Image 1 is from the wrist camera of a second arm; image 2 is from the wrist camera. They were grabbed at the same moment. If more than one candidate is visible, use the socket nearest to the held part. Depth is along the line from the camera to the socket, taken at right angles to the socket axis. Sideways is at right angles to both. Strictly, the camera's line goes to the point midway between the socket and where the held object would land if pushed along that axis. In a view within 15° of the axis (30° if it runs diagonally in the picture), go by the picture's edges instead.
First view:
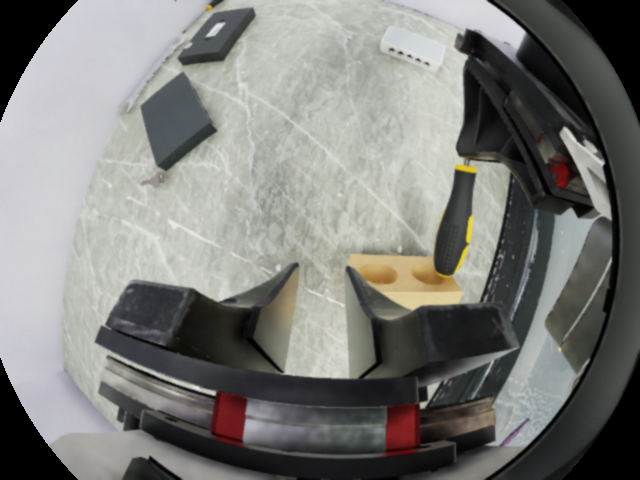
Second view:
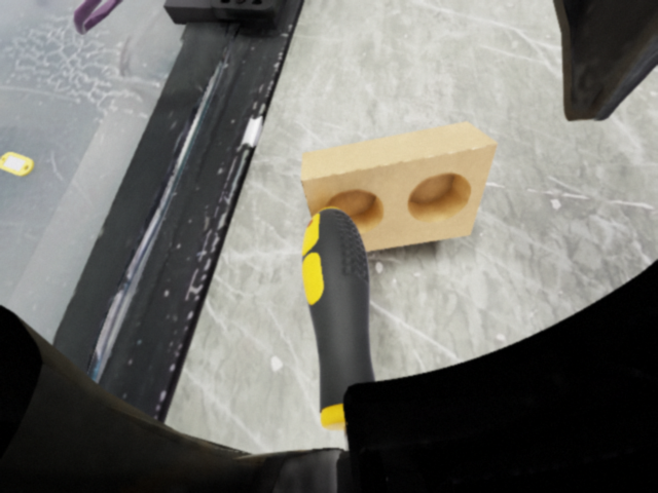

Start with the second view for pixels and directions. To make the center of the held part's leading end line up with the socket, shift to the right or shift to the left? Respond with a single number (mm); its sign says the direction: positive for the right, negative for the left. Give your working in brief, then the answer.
Leading end at (330, 217), socket at (353, 214)
Gap along the axis ≈ 3.0 mm
Pushed straight in, it lands at (329, 214)
Its miss has a component of 23.7 px to the left
Scale that way ≈ 1.67 px/mm
Offset = 23.7 / 1.67 = 14.2 mm
So: 14.2
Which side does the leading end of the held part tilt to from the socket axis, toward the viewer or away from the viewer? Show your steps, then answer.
If it were straight, the held part would be seen about 37° from end-on
It's seen about 39° from end-on
Its back end leans 39 - 37 = 2° away from the viewer, so its leading end points toward the viewer
So: Toward
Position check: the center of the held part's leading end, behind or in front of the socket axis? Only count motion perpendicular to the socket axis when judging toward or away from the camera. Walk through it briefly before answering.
The second view: leading end at (330, 217), socket at (353, 214)
The first view: leading end at (443, 273), socket at (429, 274)
Let g be the gap along the axis, d the offset away from the second view's camera, and s the offset to the right in the second view
s ≈ -14.2 mm
In the second view it looks -1.1 mm out along the axis: 0.6 g + 0.79 d + 0.06 s = -1.1
In the first view it looks 4.7 mm out along the axis: 0.86 g + 0.46 d - 0.23 s = 4.7
Solving: g = 3.1 mm, d = -2.7 mm
So: In front
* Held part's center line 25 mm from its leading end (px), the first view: (450, 249)
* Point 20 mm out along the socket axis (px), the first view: (434, 256)
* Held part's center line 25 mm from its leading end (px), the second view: (333, 247)
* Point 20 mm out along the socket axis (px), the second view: (358, 235)
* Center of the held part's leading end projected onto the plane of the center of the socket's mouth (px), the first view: (443, 275)
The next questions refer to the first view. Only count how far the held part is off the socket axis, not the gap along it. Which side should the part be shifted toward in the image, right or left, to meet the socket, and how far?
Left, 13.7 mm
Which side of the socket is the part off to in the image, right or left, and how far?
Right, 13.7 mm
